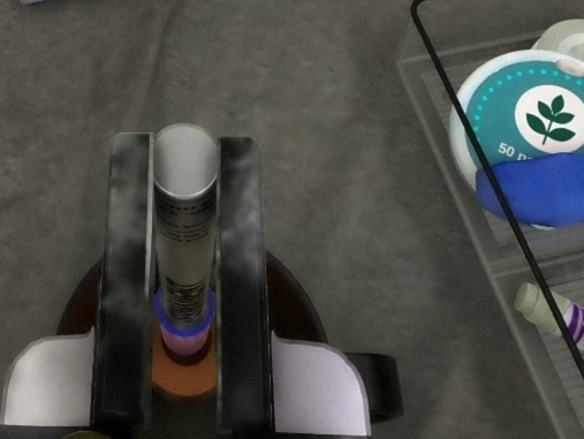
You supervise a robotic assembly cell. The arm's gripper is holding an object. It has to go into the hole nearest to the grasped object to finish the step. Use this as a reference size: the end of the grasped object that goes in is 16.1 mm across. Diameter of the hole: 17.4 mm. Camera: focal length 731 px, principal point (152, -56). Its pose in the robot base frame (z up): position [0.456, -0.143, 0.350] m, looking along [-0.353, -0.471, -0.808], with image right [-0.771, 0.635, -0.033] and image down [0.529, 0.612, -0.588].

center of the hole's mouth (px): (186, 336)
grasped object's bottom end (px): (184, 329)
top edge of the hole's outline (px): (185, 308)
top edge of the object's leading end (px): (184, 304)
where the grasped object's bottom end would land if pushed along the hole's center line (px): (184, 330)

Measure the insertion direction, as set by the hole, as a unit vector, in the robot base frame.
[0.00, 0.00, -1.00]

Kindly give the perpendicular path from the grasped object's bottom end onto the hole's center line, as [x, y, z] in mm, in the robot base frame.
[0.9, 1.9, 0.0]

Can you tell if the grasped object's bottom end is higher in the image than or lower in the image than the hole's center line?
higher

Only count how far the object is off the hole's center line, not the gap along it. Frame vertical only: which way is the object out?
Toward the top

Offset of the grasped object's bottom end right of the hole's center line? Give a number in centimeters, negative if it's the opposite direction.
-0.1

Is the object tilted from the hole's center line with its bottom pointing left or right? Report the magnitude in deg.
0 degrees

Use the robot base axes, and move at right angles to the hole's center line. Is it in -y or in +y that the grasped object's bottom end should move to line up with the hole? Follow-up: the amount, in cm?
+y, 0.2 cm
